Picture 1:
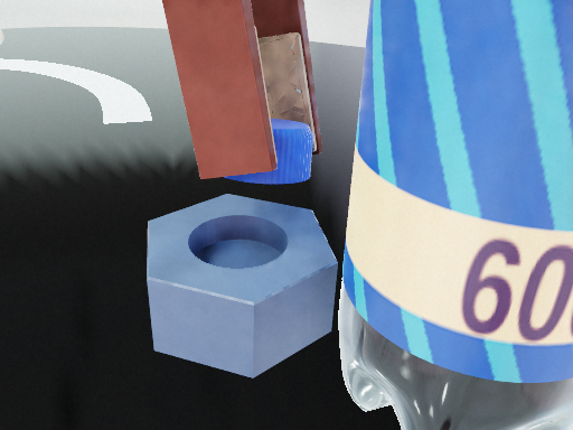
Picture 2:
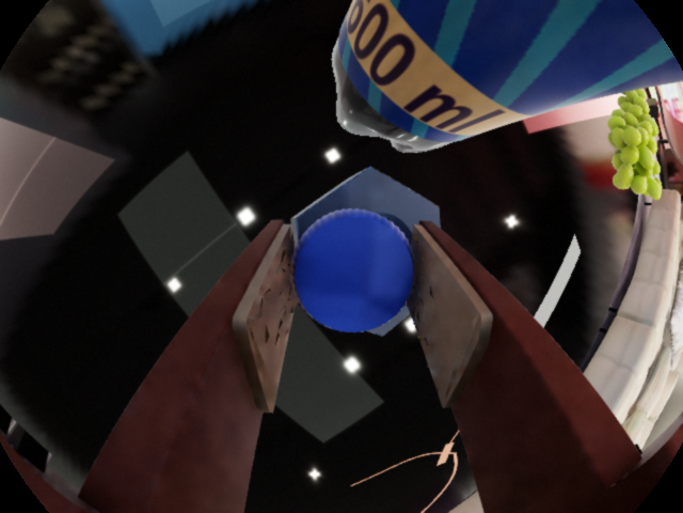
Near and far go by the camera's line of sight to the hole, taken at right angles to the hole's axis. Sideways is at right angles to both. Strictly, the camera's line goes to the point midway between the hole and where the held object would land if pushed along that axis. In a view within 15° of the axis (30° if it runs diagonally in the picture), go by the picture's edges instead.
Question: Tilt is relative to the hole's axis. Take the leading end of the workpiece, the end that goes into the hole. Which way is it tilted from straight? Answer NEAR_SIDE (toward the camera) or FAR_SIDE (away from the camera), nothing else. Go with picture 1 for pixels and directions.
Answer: NEAR_SIDE
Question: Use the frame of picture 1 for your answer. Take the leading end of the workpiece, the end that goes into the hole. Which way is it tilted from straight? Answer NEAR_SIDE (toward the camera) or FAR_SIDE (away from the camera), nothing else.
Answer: NEAR_SIDE
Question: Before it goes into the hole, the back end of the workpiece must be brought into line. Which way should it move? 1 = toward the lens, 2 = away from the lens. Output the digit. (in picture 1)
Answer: 1
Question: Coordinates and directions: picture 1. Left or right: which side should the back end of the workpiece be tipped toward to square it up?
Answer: Left
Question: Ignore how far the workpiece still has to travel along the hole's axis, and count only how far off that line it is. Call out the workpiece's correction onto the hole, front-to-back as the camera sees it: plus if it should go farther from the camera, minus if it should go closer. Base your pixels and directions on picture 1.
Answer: -13.4 mm
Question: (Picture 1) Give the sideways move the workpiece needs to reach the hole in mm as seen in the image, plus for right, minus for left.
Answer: -7.5 mm
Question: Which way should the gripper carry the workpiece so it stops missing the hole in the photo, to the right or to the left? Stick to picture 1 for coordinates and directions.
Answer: It should carry it to the left.
